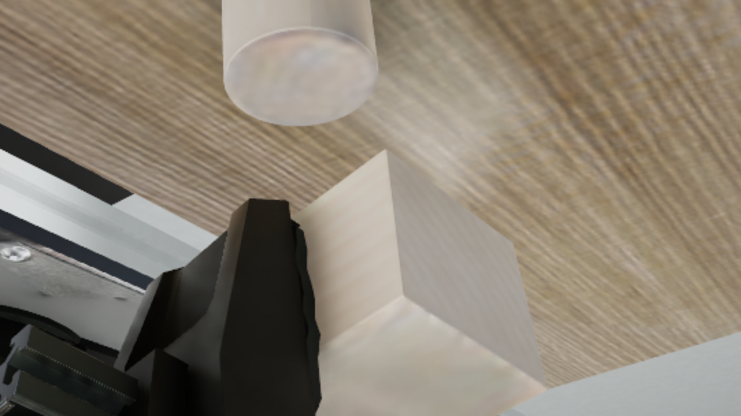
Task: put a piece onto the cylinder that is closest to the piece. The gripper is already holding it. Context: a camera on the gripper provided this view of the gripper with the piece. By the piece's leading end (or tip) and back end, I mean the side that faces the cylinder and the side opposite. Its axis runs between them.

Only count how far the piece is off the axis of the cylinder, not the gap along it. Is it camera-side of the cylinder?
No.

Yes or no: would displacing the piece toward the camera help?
Yes

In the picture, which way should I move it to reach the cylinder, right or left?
right

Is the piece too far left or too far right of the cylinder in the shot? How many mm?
Left, 0.7 mm

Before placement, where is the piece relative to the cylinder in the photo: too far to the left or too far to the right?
It's too far to the left.

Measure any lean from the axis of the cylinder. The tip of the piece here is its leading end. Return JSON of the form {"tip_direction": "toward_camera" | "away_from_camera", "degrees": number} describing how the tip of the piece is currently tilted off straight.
{"tip_direction": "away_from_camera", "degrees": 14.9}

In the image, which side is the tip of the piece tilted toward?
Right

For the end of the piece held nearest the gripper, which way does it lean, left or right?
left

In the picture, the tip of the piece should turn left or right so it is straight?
left
